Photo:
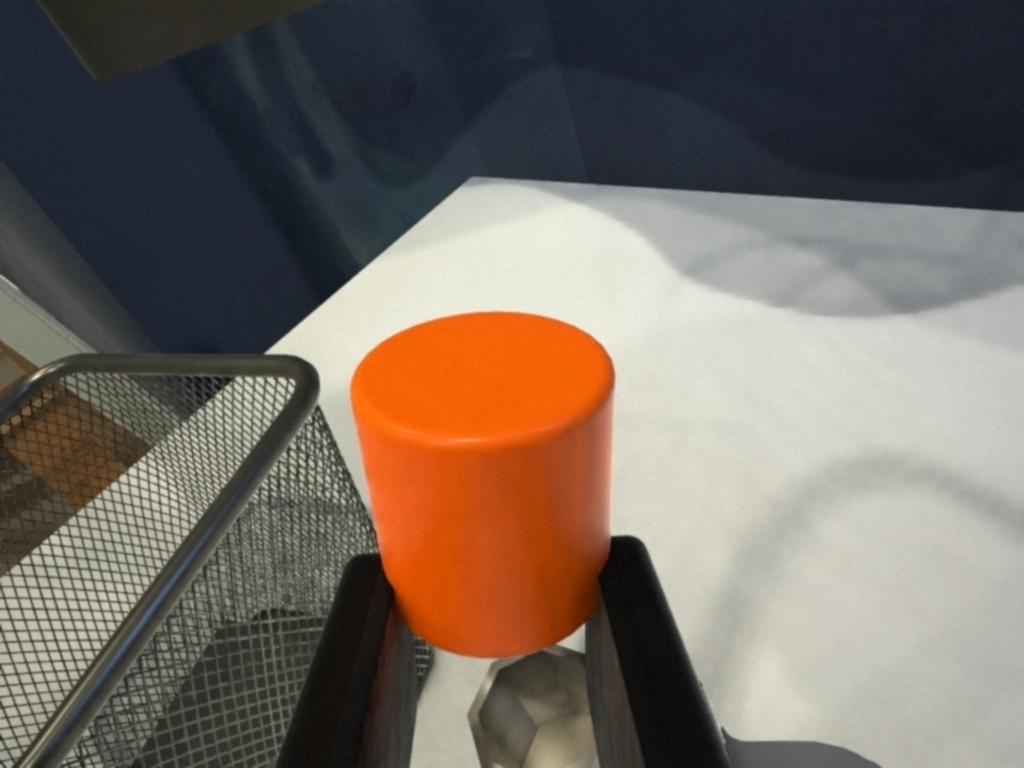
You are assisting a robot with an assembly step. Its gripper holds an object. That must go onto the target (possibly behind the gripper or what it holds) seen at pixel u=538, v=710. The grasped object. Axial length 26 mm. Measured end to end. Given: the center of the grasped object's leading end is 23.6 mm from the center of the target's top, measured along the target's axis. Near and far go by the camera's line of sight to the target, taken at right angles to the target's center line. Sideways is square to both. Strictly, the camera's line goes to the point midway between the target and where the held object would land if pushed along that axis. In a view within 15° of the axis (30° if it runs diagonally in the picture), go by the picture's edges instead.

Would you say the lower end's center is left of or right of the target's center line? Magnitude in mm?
Right, 5 mm
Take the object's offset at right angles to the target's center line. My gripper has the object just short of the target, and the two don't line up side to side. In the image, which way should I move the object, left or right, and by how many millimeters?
Left, 5 mm
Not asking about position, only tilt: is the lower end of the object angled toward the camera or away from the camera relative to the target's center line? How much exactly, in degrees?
Toward, 3.5°
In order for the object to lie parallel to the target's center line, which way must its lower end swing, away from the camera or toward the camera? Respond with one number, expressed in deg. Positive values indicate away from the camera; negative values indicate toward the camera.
3.5
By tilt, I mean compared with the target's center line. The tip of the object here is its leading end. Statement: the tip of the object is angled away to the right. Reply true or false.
false
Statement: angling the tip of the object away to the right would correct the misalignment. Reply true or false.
true
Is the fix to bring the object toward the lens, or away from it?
Toward the lens, 4 mm.
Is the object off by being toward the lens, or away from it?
Away from the lens, 4 mm.
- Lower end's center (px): x=498, y=570
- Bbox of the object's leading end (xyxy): [389, 499, 608, 664]
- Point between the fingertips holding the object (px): x=498, y=608
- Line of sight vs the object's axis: 44.5°
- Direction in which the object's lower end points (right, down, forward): [0.05, 0.86, 0.51]
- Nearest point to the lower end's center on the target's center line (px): x=478, y=619
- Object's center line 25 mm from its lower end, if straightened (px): x=412, y=418
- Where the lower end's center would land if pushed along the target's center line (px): x=552, y=666
